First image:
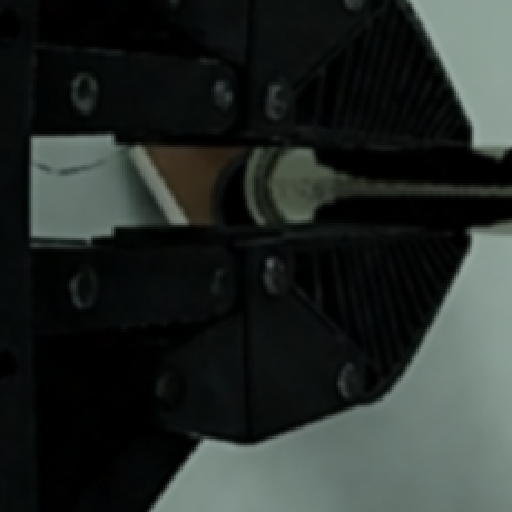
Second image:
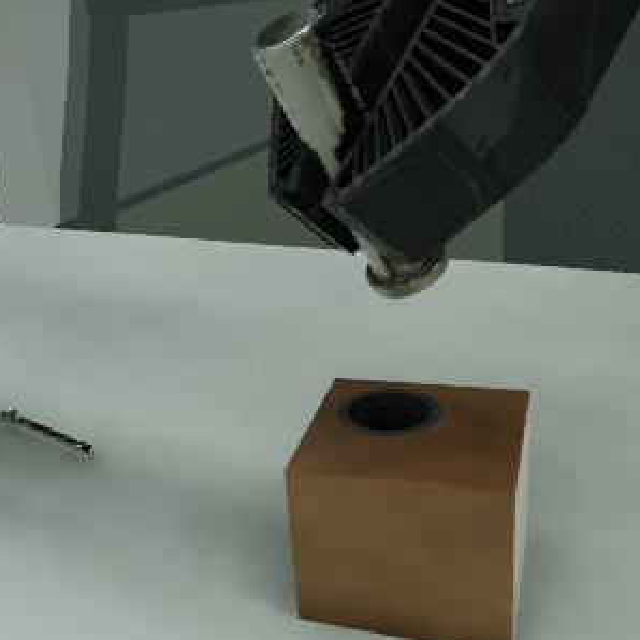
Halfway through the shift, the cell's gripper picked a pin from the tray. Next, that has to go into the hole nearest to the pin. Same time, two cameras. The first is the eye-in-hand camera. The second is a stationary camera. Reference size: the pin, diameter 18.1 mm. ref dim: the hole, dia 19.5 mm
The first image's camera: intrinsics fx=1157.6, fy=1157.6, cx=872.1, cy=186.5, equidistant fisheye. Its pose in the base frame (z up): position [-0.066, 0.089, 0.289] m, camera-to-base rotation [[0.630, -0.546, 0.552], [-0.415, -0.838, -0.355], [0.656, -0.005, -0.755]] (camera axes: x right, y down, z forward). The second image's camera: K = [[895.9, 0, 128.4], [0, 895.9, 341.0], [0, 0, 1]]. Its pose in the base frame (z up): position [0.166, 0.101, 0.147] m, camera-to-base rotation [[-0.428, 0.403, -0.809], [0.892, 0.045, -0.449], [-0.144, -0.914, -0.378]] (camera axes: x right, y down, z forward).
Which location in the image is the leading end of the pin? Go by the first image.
(280, 184)
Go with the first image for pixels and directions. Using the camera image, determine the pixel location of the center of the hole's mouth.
(265, 204)
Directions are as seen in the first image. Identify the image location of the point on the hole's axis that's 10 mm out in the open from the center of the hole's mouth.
(274, 205)
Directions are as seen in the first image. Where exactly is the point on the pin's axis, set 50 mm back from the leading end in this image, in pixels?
(485, 190)
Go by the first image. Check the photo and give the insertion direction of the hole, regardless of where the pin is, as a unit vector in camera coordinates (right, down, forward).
[-0.66, 0.00, 0.75]
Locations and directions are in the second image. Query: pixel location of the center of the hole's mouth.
(388, 410)
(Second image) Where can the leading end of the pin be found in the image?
(409, 271)
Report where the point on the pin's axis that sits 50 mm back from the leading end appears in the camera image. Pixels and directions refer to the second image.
(314, 88)
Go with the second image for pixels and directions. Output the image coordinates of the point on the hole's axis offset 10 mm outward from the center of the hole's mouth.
(387, 373)
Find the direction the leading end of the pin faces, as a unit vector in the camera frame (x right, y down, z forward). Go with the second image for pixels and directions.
[0.53, 0.67, 0.52]
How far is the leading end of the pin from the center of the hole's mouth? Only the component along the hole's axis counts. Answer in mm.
35 mm
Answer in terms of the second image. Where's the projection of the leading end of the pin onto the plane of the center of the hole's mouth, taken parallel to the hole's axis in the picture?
(413, 410)
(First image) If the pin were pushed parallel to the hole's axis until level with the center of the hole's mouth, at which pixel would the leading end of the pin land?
(247, 185)
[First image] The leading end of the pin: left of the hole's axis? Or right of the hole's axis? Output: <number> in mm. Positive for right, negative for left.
-4
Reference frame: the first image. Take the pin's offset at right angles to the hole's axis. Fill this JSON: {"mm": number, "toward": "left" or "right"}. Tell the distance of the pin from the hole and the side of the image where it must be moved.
{"mm": 4, "toward": "right"}
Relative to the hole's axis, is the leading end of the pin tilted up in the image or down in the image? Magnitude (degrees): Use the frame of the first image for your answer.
up, 1 deg
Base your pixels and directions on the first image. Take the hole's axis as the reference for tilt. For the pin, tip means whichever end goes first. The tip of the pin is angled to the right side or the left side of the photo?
It is angled to the left side.
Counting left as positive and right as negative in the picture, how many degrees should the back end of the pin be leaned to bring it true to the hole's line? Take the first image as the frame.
28°
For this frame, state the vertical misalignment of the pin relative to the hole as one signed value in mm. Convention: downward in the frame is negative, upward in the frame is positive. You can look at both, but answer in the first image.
+4 mm
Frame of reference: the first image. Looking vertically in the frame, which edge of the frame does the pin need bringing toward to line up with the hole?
The bottom edge
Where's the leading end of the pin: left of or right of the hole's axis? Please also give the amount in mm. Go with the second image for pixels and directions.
right, 6 mm
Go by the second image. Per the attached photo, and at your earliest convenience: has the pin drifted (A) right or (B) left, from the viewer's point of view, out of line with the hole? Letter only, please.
A
